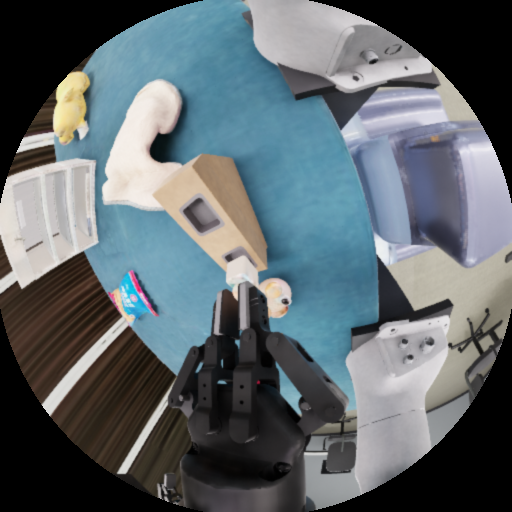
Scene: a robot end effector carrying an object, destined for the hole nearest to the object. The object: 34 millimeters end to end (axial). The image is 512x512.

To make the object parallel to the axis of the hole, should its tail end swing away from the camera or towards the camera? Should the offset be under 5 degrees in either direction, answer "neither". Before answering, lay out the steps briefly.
If it were straight, the object would be seen about 53° from end-on
It's seen about 52° from end-on
Its tail end leans 53 - 52 = 1° towards the camera, so its leading end points away from the camera
=> neither
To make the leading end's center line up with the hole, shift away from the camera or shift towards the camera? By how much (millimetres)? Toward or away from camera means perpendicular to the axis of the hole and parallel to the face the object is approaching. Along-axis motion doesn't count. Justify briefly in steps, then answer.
Leading end at (242, 267), hole at (238, 261)
Gap along the axis ≈ 21.9 mm
Pushed straight in, it lands at (243, 249)
Its miss has a component of 12.0 px towards the camera
Scale that way ≈ 0.64 px/mm
Offset = 12.0 / 0.64 = 18.8 mm
=> away, 18.8 mm
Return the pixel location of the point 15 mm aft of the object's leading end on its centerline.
(241, 280)
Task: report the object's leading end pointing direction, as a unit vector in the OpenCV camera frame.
[-0.02, -0.75, 0.67]
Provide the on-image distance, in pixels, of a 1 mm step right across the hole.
0.9
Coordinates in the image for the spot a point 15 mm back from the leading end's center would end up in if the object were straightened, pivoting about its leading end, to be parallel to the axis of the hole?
(241, 281)
